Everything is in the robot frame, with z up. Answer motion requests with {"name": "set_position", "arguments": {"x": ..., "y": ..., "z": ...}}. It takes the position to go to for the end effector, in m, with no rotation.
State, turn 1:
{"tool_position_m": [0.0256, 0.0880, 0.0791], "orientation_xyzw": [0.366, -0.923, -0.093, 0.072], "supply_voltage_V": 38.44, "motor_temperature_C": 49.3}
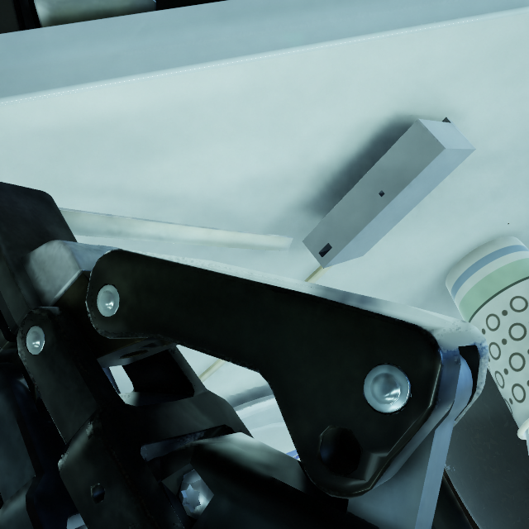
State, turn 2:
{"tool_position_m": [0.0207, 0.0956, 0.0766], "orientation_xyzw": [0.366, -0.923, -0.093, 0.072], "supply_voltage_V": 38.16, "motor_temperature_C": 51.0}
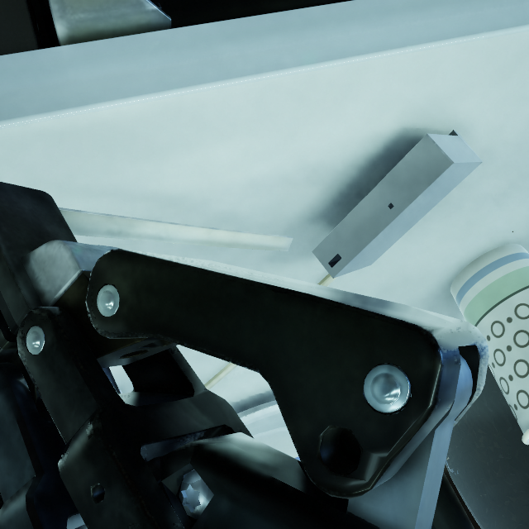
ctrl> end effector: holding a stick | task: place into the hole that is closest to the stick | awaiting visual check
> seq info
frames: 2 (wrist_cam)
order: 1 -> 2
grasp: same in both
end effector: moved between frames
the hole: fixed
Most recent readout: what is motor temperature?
51.0 C
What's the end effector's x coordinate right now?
0.0207 m
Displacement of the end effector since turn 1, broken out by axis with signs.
[-0.0049, 0.0076, -0.0025]
